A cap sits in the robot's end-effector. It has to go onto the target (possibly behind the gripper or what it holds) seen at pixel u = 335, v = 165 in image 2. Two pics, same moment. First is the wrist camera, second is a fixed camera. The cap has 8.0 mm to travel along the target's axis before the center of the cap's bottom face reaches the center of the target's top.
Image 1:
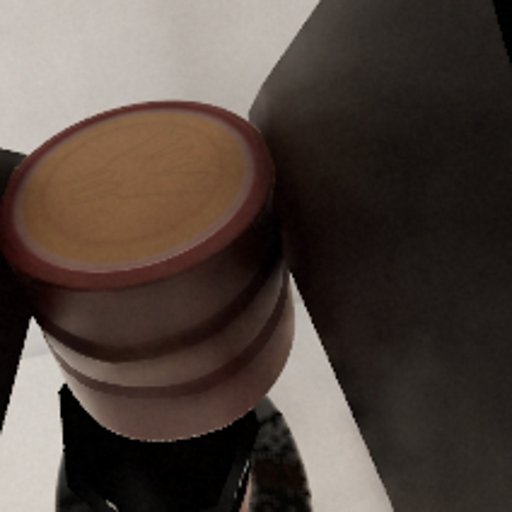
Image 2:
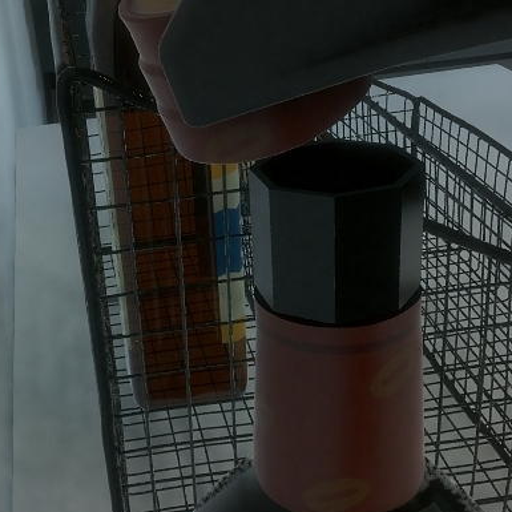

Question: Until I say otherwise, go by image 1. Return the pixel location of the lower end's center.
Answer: (173, 315)
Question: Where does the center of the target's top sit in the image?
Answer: (155, 409)
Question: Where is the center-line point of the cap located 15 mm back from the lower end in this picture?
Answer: (148, 233)
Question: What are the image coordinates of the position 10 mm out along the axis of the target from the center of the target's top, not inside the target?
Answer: (148, 388)
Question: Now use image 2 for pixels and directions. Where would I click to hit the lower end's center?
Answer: (274, 114)
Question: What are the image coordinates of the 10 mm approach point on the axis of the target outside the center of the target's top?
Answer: (335, 102)
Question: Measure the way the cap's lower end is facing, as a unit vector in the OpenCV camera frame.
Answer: [0.38, 0.76, 0.53]
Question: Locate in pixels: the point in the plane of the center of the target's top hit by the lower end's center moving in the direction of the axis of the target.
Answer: (276, 163)
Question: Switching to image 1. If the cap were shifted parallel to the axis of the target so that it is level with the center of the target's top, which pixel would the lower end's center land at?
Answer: (176, 336)
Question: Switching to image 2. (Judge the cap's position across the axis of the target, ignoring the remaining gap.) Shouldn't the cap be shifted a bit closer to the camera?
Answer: Yes
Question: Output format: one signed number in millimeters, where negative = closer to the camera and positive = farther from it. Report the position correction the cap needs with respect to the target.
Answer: -2
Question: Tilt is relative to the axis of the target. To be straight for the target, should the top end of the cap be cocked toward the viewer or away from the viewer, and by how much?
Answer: Away from the viewer, 10°
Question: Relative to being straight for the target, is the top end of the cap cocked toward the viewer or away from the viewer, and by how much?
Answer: Toward the viewer, 10°
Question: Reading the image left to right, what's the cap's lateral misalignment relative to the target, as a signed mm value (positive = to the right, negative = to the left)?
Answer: -9 mm
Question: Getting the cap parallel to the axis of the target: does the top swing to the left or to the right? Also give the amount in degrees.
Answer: 16 degrees right
